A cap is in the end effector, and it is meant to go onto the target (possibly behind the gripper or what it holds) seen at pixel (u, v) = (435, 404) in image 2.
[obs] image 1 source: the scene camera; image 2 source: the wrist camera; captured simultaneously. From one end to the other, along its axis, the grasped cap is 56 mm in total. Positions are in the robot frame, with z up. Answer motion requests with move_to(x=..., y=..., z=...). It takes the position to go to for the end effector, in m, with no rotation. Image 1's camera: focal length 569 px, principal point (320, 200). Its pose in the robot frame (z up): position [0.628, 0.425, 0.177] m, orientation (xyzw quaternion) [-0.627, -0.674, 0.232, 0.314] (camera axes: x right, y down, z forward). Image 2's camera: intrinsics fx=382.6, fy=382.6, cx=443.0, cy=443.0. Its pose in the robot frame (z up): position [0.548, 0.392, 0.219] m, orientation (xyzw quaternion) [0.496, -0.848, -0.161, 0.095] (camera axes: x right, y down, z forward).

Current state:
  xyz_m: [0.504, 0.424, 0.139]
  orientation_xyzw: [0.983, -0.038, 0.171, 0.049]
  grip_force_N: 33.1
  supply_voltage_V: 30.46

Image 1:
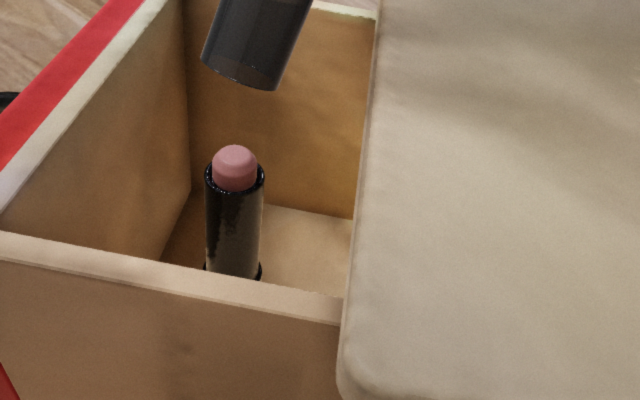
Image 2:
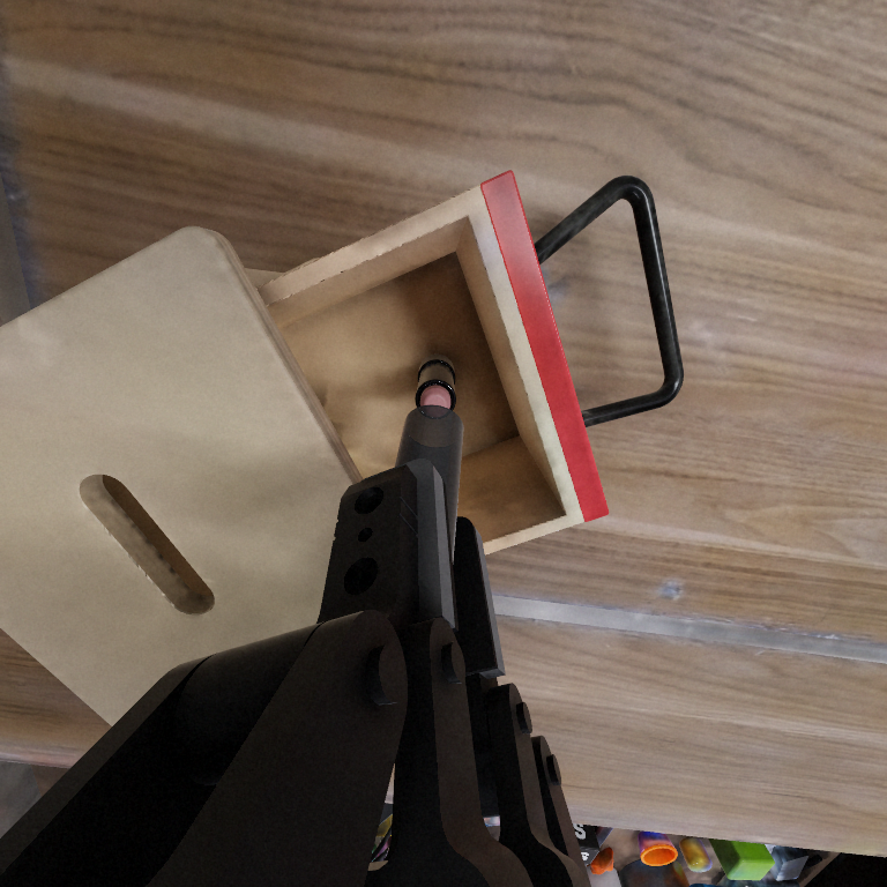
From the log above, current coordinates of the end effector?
[0.504, 0.424, 0.139]
